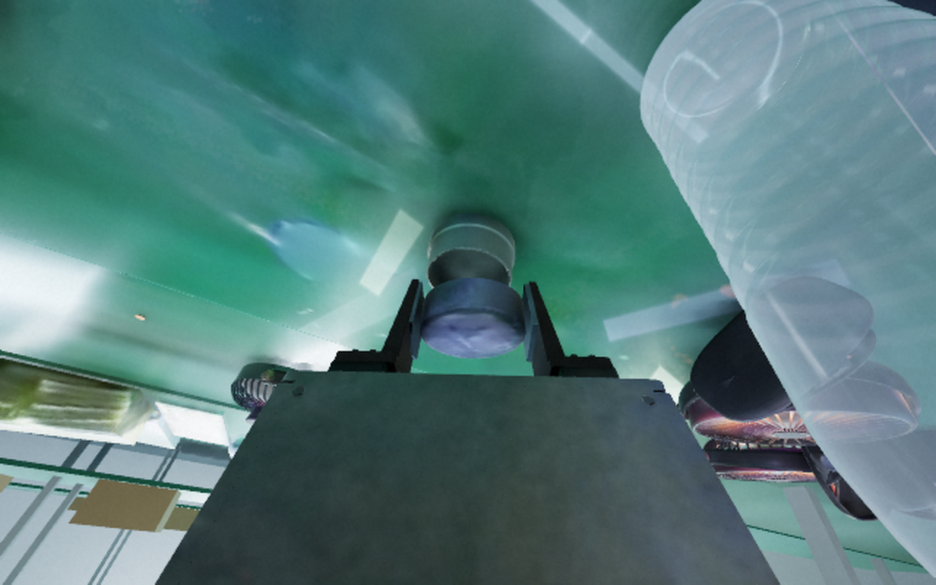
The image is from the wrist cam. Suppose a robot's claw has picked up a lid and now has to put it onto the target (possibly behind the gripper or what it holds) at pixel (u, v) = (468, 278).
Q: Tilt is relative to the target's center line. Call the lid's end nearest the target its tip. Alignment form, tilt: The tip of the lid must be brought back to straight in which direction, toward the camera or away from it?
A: The tip must be brought back 3.2° away from the camera.
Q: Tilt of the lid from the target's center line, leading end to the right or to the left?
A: Left
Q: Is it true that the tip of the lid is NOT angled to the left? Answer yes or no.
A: no
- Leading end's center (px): (473, 308)
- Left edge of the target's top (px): (425, 273)
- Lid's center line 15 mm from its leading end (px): (472, 329)
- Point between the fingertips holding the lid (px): (473, 300)
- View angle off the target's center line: 48.7°
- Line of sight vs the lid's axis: 57.2°
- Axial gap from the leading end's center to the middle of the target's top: 2.54 cm
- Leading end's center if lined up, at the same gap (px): (465, 308)
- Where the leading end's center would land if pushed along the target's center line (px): (476, 278)
